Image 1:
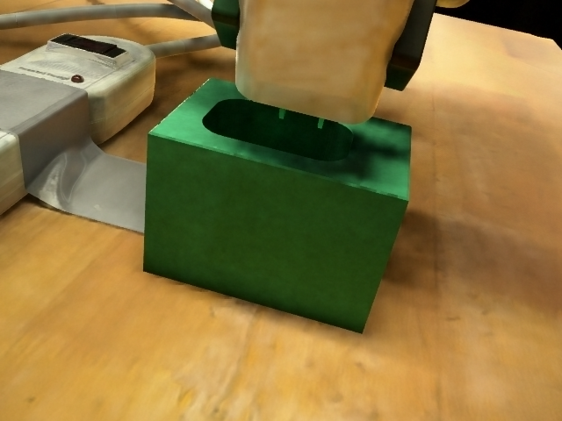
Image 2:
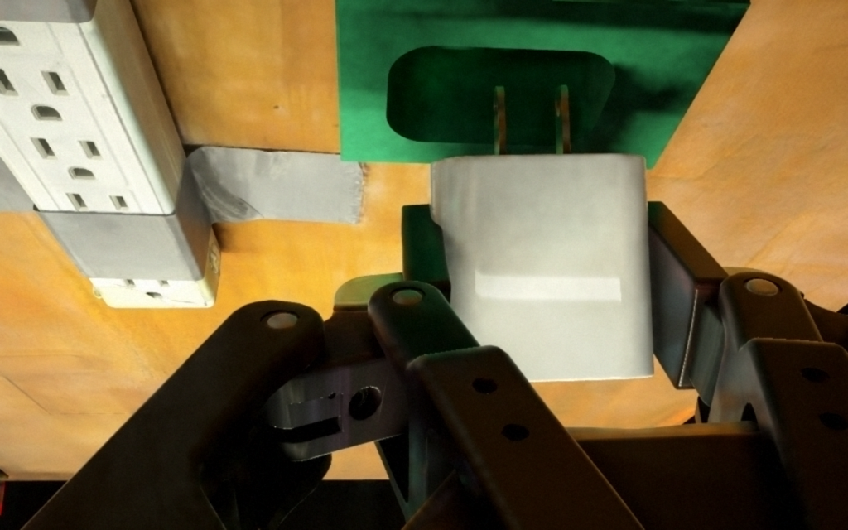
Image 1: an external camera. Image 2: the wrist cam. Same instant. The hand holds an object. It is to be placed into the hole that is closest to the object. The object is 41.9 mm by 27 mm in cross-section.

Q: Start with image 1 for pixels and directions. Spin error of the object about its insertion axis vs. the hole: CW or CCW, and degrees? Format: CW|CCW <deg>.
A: CCW 2
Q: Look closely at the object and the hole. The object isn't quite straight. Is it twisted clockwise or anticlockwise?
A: anticlockwise
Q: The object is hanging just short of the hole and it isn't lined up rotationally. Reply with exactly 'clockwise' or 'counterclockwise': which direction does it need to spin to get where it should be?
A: clockwise
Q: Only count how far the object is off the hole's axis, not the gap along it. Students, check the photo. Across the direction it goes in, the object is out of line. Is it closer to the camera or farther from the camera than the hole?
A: Farther
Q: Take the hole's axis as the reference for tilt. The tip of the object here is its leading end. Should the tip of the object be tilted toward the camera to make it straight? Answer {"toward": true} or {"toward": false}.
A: {"toward": true}
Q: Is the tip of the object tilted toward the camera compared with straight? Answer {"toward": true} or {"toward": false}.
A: {"toward": false}
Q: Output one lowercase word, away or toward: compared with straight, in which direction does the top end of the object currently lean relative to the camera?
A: toward
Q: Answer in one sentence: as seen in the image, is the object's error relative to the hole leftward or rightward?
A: Its error is rightward.
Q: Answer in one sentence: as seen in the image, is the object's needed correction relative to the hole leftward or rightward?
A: Its needed correction is leftward.
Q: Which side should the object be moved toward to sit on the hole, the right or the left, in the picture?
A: left
